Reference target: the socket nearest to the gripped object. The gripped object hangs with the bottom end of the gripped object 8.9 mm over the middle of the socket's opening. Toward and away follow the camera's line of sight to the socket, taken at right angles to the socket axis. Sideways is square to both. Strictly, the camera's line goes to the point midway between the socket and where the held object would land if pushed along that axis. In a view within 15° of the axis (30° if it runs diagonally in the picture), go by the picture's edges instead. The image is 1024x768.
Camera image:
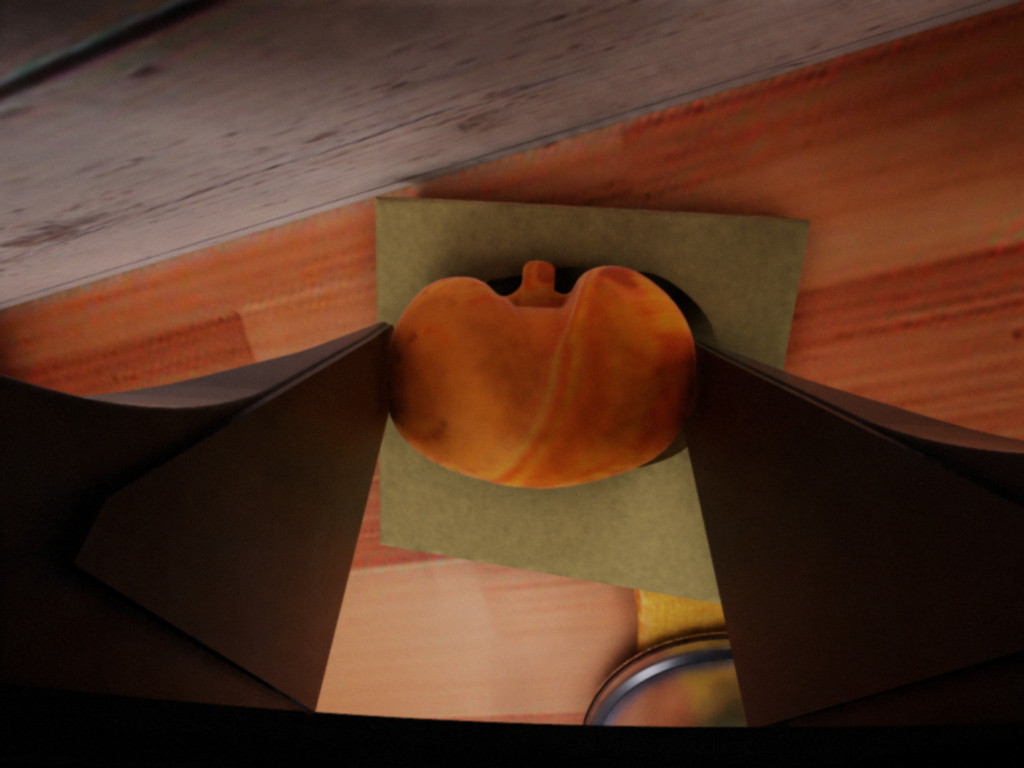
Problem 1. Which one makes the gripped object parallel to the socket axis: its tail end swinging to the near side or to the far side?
far side
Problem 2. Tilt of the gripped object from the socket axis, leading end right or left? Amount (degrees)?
left, 10 degrees
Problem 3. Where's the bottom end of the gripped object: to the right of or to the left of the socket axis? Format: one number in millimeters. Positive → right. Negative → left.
-6.7
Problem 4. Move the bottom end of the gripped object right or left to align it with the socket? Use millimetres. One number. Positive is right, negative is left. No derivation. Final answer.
6.7
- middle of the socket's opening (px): (571, 375)
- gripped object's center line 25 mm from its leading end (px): (545, 401)
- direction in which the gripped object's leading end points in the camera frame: [-0.01, -0.23, 0.97]
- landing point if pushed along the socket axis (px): (544, 362)
